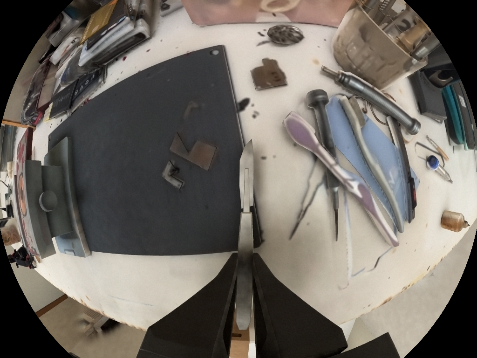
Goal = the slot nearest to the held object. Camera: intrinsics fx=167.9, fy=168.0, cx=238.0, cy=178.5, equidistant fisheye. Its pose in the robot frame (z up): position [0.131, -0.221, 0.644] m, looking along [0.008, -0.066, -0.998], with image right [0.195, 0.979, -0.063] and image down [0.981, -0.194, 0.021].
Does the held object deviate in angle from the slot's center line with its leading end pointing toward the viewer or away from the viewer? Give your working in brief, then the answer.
If it were straight, the held object would be seen about 38° from end-on
It's seen about 42° from end-on
Its rear end leans 42 - 38 = 4° away from the viewer, so its leading end points toward the viewer
=> toward
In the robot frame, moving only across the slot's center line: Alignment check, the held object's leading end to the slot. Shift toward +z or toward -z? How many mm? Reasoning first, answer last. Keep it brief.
Move to the right ≈ -7.2 mm, along [0.21, 0.98, -0.05]
Move away from the viewer ≈ 0.6 mm, along [-0.01, -0.04, -1.00]
z: -7.2 × -0.05 + 0.6 × -1.0 = -0.2 mm
=> -z, 0.2 mm
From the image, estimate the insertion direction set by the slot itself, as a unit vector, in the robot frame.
[0.98, -0.21, 0.00]
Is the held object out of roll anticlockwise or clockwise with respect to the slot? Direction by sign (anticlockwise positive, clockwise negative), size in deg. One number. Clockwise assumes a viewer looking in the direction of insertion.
1
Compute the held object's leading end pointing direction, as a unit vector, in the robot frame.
[0.98, -0.20, 0.08]
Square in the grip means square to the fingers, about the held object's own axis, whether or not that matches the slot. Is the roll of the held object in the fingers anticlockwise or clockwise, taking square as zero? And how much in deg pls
anticlockwise, 1°
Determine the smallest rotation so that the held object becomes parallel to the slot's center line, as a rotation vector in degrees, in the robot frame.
[1, 4, 0]
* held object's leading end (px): (242, 329)
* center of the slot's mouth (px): (234, 335)
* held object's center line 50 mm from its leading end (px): (244, 282)
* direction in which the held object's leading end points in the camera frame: [-0.01, 1.00, -0.06]
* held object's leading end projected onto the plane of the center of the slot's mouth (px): (242, 335)
